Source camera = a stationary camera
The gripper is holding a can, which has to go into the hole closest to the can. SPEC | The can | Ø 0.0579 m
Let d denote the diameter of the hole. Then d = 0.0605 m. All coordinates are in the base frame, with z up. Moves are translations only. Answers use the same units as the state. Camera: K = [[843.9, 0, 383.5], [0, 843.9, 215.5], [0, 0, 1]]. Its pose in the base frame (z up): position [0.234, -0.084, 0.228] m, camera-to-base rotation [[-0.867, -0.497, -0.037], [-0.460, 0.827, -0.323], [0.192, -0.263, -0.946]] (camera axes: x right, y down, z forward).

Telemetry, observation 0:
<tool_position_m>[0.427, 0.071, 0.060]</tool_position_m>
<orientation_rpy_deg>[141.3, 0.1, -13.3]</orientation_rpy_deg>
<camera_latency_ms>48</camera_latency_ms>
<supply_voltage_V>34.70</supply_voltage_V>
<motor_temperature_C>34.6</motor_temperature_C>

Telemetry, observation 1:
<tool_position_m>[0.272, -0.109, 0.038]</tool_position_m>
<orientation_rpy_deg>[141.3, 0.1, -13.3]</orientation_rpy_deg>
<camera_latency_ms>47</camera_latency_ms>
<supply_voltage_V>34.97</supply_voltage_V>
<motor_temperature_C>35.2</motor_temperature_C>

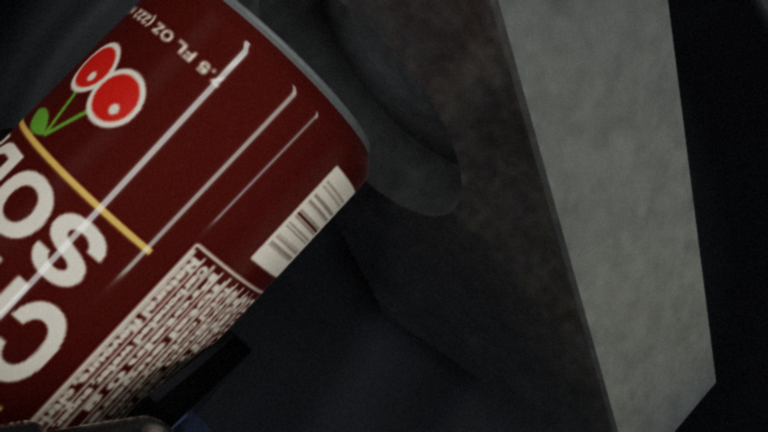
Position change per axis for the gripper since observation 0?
[-0.155, -0.180, -0.022]
